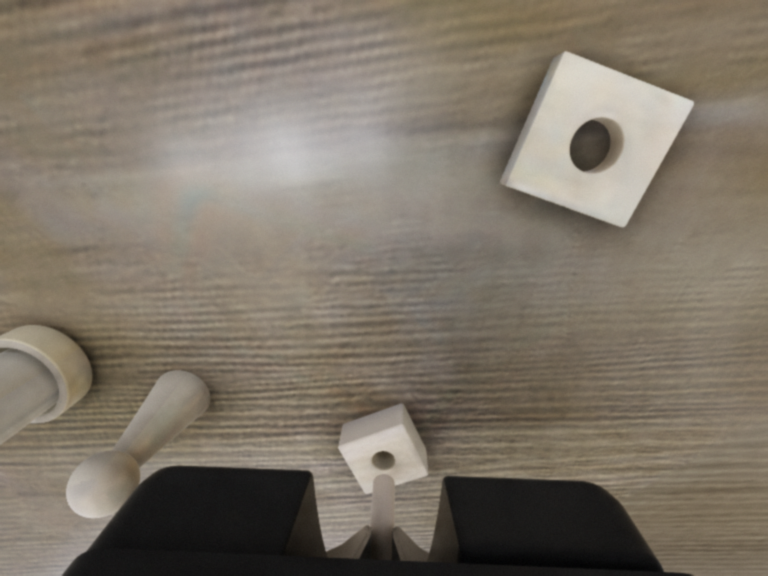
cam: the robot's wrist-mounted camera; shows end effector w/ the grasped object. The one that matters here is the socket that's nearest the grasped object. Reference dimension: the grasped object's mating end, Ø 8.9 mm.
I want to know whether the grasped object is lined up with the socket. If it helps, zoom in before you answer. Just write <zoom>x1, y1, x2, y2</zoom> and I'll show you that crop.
<zoom>330, 390, 490, 550</zoom>
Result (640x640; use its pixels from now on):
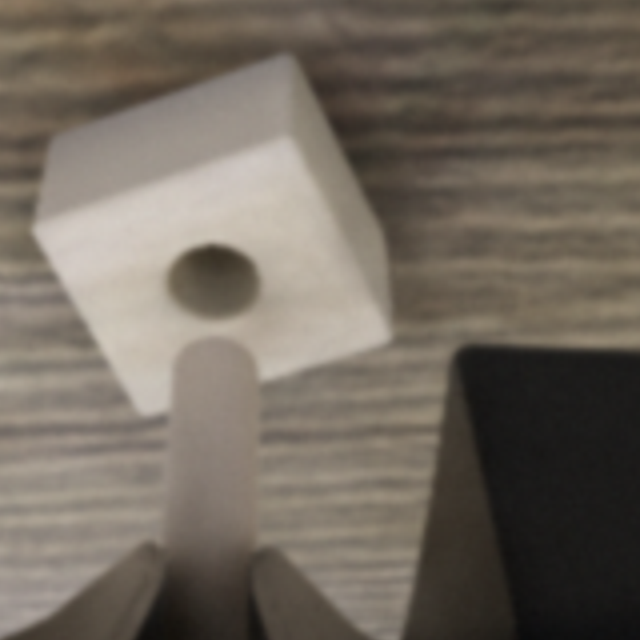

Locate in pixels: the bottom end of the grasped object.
(215, 367)

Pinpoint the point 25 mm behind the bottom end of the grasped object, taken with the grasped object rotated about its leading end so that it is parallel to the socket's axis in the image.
(205, 595)

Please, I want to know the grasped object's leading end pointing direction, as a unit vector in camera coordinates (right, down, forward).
[0.04, -0.35, 0.94]

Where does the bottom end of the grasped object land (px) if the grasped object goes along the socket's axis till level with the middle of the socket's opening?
(218, 307)

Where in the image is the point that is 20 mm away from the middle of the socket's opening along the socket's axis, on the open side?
(206, 443)

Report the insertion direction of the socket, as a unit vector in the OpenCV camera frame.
[0.04, -0.33, 0.94]

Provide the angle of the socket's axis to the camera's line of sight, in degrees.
43°

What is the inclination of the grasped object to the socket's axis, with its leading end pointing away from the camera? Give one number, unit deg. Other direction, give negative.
-1

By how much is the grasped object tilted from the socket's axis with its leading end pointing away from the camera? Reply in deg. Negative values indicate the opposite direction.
-1

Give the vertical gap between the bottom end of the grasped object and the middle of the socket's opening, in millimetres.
8.0 mm

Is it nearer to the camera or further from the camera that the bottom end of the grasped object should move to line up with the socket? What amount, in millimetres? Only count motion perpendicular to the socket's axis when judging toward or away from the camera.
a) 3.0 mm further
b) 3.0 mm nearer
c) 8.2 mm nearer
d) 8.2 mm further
b

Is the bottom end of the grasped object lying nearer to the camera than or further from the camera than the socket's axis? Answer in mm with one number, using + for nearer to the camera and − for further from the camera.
-3.0

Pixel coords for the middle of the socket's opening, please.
(214, 285)

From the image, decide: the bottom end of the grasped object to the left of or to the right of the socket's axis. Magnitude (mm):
right, 0.6 mm

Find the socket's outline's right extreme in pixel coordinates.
(260, 287)

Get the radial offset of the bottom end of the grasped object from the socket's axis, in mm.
3.0 mm
